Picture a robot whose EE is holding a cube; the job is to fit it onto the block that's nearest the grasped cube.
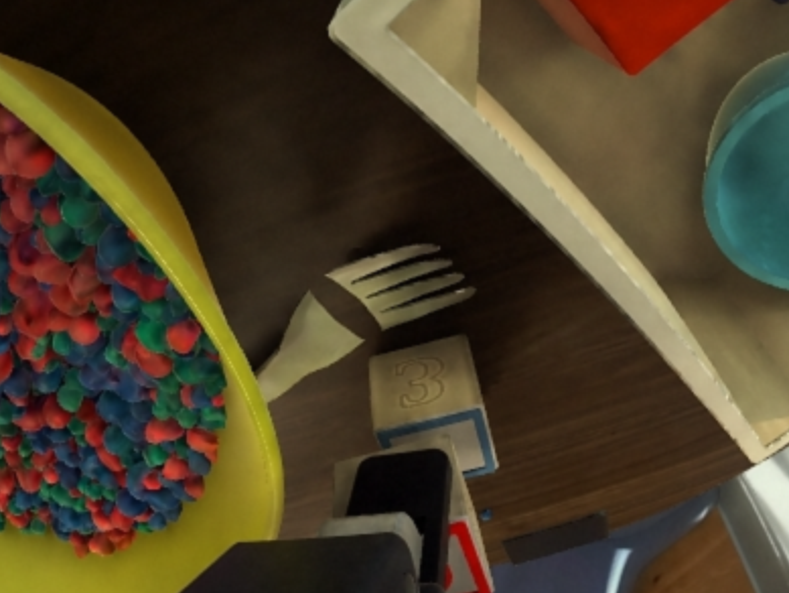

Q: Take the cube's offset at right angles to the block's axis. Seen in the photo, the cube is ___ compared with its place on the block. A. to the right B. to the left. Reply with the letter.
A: B
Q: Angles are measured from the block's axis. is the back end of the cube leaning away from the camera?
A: no
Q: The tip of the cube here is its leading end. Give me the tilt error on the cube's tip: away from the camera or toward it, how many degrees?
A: Away from the camera, 12°
